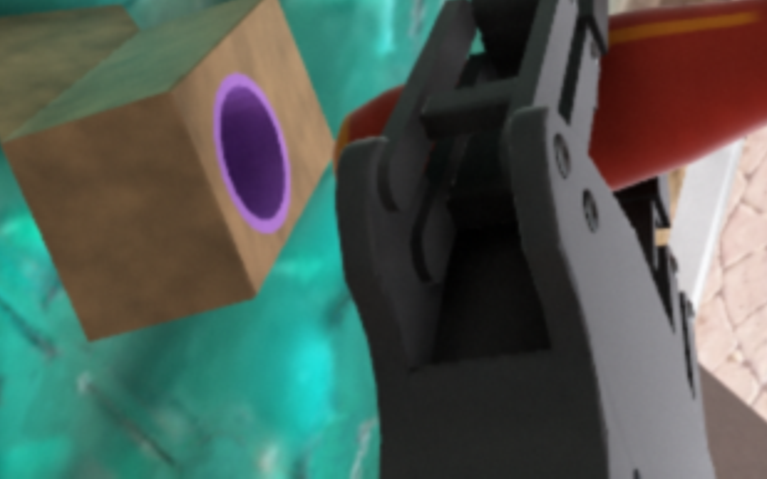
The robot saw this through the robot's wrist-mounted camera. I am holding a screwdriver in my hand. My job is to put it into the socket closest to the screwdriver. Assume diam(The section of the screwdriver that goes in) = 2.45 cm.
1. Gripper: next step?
Move the screwdriver 8.5 mm toward the top of the picture and 16.7 mm to the far side. Then guide it straight in.
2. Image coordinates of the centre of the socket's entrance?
(253, 151)
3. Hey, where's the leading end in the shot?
(343, 175)
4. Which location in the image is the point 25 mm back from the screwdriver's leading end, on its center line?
(478, 137)
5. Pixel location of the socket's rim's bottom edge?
(270, 219)
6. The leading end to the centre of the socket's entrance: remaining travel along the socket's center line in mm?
22.8 mm
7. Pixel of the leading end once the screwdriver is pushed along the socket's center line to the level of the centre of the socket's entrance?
(226, 208)
